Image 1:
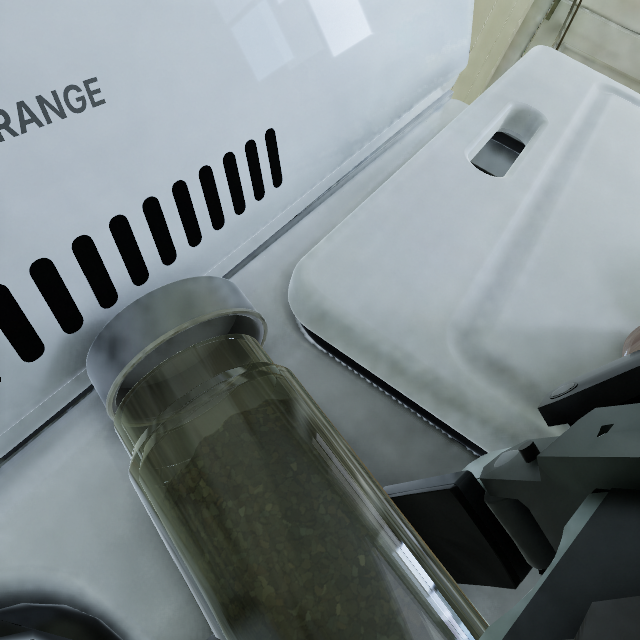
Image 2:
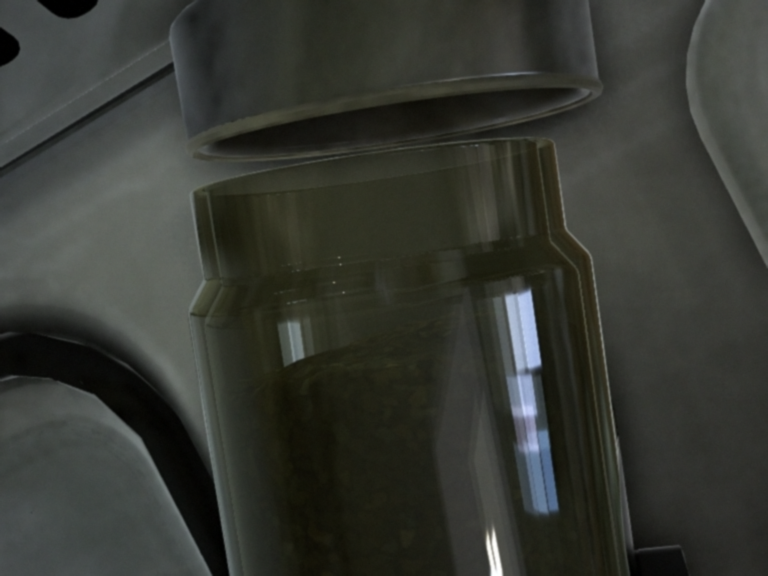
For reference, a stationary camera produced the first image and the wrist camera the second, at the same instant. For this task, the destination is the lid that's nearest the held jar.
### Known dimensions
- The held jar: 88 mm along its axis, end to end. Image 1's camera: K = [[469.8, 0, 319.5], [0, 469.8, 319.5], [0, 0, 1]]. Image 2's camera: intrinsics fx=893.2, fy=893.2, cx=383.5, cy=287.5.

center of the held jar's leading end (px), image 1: (192, 387)
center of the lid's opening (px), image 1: (194, 371)
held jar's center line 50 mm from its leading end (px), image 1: (308, 563)
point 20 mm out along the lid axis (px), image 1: (235, 432)
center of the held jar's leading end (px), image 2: (371, 167)
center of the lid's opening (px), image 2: (391, 127)
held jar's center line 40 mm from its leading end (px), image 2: (423, 516)
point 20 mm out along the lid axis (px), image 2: (418, 304)
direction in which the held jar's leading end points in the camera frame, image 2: [-0.15, -0.99, -0.06]
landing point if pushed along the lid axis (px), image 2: (365, 131)
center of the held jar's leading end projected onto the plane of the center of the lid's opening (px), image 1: (184, 375)

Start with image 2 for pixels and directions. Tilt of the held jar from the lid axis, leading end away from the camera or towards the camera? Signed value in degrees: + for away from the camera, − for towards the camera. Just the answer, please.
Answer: 1

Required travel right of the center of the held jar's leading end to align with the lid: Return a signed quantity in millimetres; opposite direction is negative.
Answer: 2.9

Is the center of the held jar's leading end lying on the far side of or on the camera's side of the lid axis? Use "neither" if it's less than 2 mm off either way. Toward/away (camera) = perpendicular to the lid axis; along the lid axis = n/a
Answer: neither
